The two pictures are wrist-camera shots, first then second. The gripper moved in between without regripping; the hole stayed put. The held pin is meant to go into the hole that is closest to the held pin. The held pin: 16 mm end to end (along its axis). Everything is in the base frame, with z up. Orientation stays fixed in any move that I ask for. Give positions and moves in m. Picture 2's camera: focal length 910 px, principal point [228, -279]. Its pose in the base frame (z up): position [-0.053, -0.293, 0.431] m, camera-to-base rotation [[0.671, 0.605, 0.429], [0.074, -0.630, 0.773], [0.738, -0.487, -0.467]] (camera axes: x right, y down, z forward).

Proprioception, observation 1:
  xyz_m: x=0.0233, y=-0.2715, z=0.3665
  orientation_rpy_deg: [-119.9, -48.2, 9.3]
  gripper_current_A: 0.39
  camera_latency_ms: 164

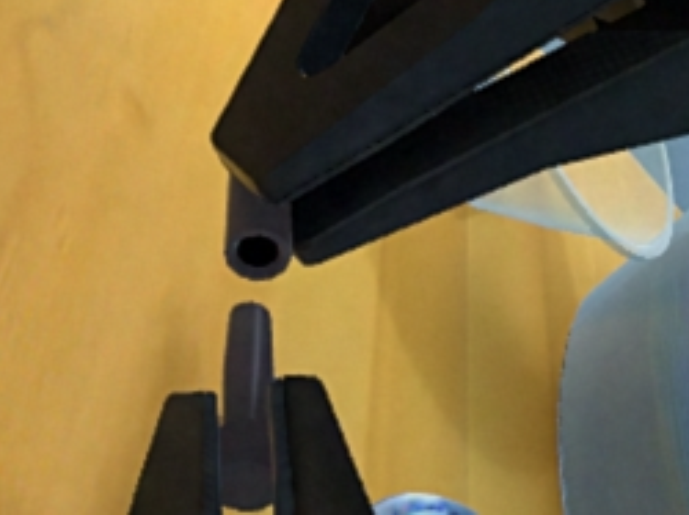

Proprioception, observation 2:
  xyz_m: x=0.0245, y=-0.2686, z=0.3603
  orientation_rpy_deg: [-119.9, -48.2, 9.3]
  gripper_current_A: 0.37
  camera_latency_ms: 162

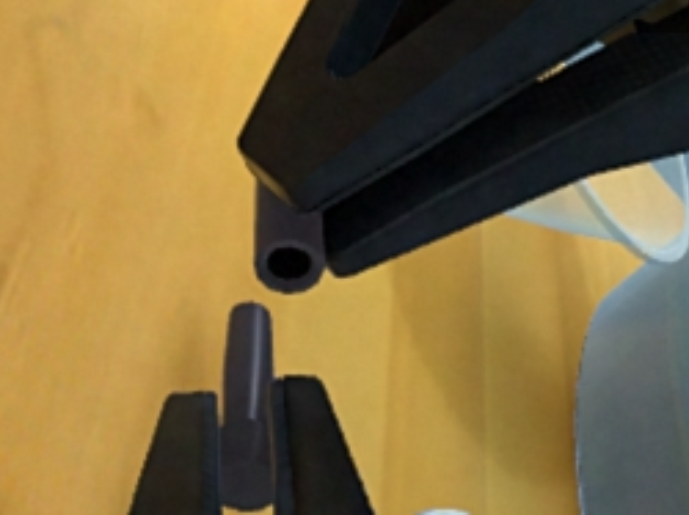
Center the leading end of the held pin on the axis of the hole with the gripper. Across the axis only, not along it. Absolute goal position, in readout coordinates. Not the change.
x=0.0322, y=-0.2710, z=0.3594
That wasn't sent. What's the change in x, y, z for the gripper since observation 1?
x=0.0012, y=0.0029, z=-0.0062
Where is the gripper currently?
x=0.0245, y=-0.2686, z=0.3603
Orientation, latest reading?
[-119.9, -48.2, 9.3]
